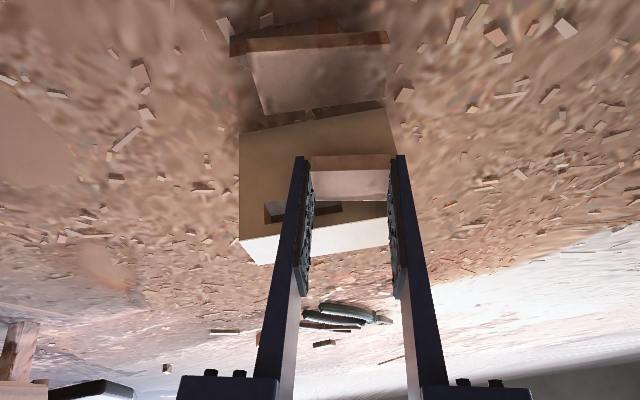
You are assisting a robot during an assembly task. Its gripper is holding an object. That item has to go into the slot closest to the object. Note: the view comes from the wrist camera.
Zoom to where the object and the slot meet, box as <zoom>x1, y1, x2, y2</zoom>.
<zoom>220, 50, 490, 320</zoom>
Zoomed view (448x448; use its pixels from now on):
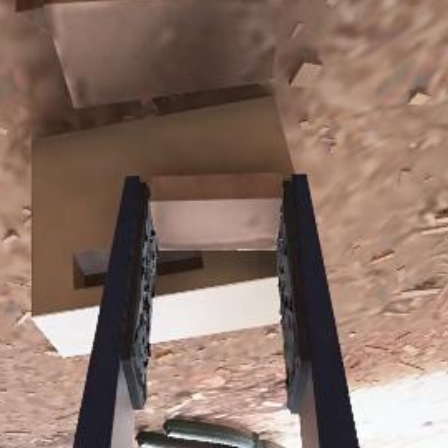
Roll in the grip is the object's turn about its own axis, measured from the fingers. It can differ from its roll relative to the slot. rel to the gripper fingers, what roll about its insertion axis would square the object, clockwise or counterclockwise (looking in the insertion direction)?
counterclockwise
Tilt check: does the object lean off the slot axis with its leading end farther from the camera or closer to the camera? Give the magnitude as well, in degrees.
3° closer
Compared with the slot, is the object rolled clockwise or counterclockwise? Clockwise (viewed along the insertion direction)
Clockwise
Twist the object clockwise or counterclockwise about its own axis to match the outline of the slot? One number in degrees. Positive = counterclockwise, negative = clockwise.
10
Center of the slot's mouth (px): x=136, y=261
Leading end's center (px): x=217, y=239
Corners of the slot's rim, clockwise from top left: x=72, y=253, x=198, y=232, x=204, y=268, x=73, y=290
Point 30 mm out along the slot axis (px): x=115, y=203
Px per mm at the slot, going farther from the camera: 3.0
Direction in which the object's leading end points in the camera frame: [0.15, 0.54, 0.83]
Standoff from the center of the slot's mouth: 5.7 mm
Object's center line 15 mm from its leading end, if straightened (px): x=213, y=210
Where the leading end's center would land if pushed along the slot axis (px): x=218, y=249
